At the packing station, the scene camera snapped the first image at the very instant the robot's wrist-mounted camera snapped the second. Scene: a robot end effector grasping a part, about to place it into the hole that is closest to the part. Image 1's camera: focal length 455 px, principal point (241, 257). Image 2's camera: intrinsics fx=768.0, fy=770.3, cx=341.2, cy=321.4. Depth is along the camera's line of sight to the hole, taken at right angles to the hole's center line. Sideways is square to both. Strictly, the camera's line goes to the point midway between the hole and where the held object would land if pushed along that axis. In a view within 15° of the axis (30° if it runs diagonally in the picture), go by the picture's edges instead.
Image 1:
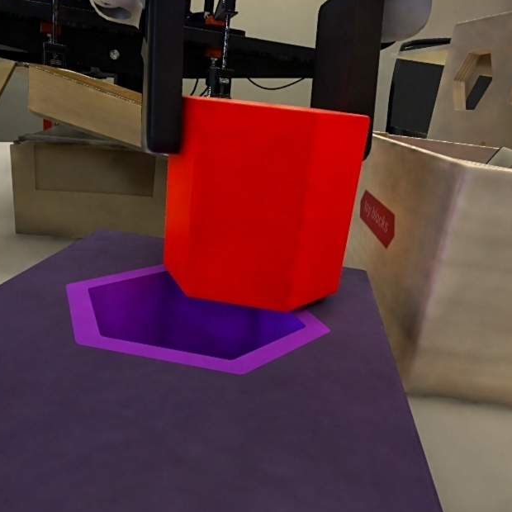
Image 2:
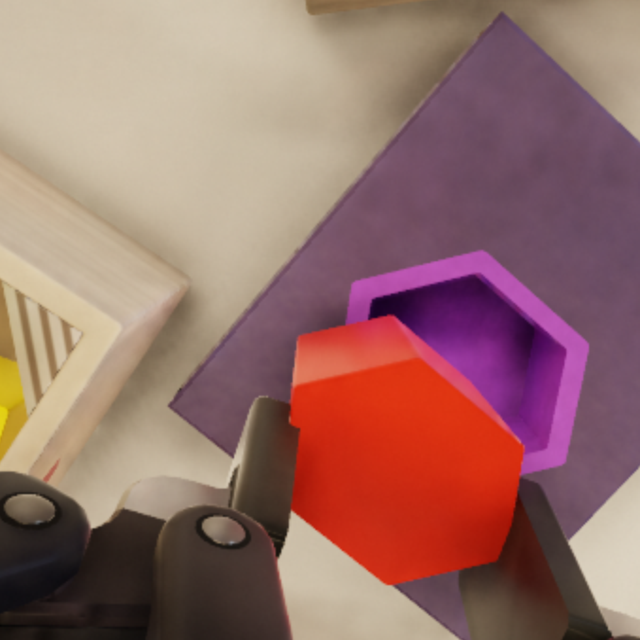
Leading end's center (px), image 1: (248, 279)
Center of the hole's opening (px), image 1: (194, 307)
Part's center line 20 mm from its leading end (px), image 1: (258, 197)
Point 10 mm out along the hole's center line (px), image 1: (198, 262)
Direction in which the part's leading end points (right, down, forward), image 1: [-0.10, 0.93, 0.34]
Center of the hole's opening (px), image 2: (461, 375)
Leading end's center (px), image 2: (379, 402)
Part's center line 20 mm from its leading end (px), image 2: (389, 434)
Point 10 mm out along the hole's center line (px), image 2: (470, 388)
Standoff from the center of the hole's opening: 0.0024 m
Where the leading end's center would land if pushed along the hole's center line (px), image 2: (378, 399)
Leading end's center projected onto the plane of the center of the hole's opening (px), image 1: (247, 288)
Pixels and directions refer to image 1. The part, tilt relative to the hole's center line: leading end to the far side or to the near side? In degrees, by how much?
1° to the far side
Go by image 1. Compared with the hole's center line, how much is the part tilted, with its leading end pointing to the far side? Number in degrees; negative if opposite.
+1
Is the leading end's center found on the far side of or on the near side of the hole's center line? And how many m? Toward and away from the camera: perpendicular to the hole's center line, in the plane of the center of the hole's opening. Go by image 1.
0.0130 m to the far side
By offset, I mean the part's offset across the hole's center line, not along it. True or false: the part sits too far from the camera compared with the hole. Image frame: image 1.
True
